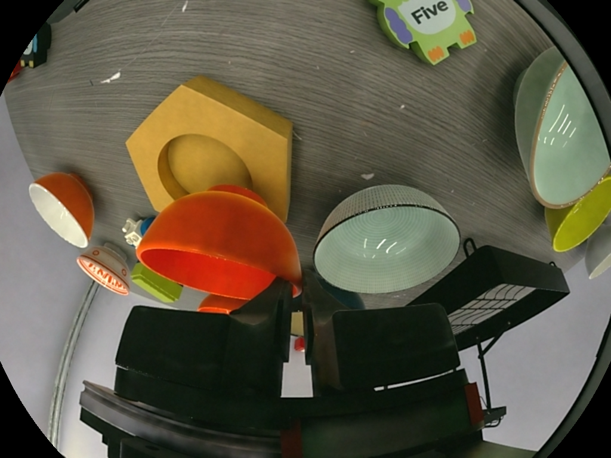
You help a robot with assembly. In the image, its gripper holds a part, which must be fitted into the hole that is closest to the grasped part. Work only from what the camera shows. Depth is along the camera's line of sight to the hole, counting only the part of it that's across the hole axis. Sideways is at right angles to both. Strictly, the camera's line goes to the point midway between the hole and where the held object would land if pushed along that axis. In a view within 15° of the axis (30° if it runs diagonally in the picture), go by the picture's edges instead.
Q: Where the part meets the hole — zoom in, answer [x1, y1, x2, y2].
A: [60, 60, 360, 360]
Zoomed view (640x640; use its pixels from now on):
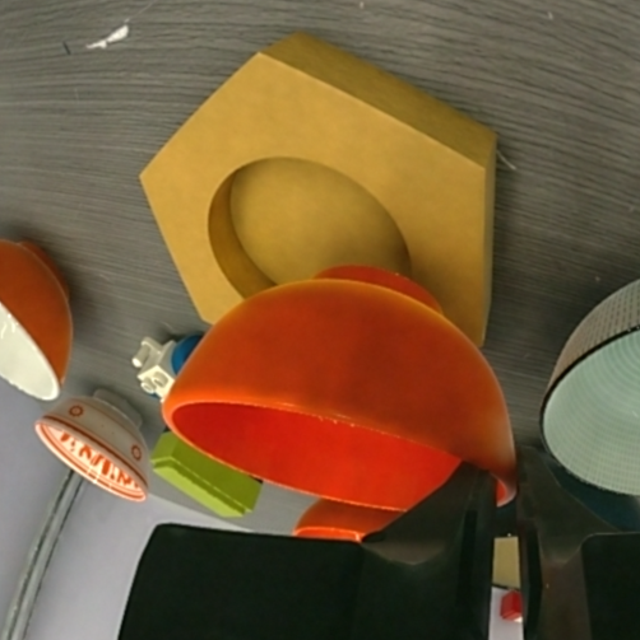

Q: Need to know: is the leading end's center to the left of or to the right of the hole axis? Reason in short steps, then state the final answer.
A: Leading end at [373, 308], hole at [303, 259]
Gap along the axis ≈ 5.4 mm
Pushed straight in, it lands at [377, 298]
Its miss has a component of 84.5 px to the right
Scale that way ≈ 2.74 px/mm
Offset = 84.5 / 2.74 = 30.8 mm
So: right

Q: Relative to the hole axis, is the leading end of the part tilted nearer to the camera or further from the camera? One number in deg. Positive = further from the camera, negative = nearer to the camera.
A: -10

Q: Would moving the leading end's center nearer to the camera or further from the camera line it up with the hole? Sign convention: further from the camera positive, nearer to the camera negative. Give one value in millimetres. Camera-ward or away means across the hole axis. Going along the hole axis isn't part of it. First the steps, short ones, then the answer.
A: Leading end at [373, 308], hole at [303, 259]
Gap along the axis ≈ 5.4 mm
Pushed straight in, it lands at [377, 298]
Its miss has a component of 0.7 px further from the camera
Scale that way ≈ 1.95 px/mm
Offset = 0.7 / 1.95 = 0.4 mm
So: -0.4

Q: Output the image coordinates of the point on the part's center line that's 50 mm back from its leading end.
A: [340, 443]

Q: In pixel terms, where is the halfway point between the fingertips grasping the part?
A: [503, 437]
